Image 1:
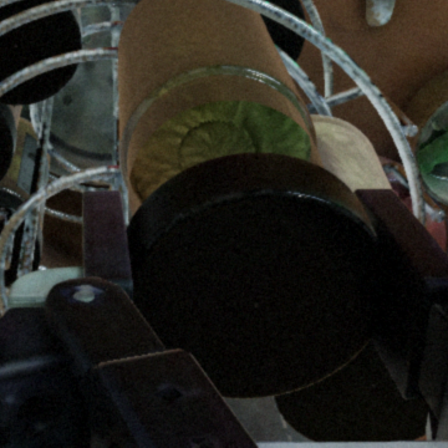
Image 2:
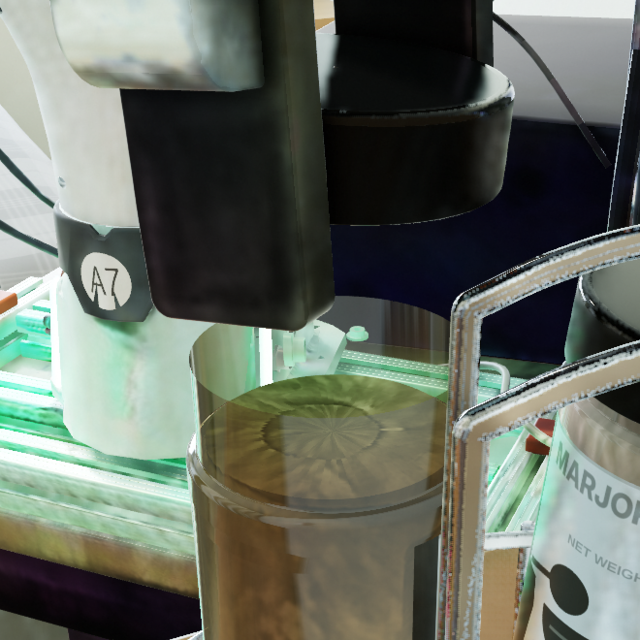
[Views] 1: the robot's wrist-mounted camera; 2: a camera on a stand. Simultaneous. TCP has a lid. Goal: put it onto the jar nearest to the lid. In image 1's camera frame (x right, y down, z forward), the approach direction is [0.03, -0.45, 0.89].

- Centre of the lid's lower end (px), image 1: (244, 260)
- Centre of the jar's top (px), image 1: (219, 162)
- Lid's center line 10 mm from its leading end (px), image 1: (253, 295)
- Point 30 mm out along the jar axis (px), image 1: (237, 232)
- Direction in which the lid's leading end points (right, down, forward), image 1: [0.00, -0.53, 0.85]
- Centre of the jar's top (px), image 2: (332, 430)
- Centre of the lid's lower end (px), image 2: (329, 166)
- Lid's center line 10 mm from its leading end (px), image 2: (334, 88)
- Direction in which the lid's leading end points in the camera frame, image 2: [-0.07, 0.85, 0.51]
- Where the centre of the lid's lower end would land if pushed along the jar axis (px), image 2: (334, 430)
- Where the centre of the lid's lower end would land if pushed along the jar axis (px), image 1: (219, 164)
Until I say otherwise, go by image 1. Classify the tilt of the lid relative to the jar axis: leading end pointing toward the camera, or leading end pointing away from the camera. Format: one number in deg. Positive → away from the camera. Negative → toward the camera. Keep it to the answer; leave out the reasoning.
-5.1
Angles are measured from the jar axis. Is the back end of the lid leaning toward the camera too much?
No
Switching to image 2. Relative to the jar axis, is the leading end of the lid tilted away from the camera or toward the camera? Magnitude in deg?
Away, 0.7 degrees
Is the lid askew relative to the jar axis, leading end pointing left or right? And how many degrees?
Left, 5.1 degrees
